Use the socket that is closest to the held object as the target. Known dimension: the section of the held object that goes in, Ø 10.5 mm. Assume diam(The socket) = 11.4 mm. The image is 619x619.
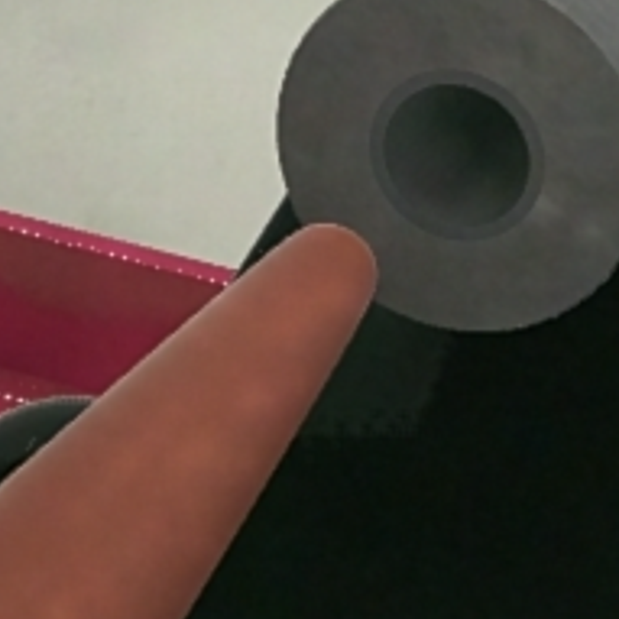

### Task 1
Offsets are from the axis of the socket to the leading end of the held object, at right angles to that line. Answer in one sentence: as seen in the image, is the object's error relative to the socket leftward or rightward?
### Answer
Its error is leftward.
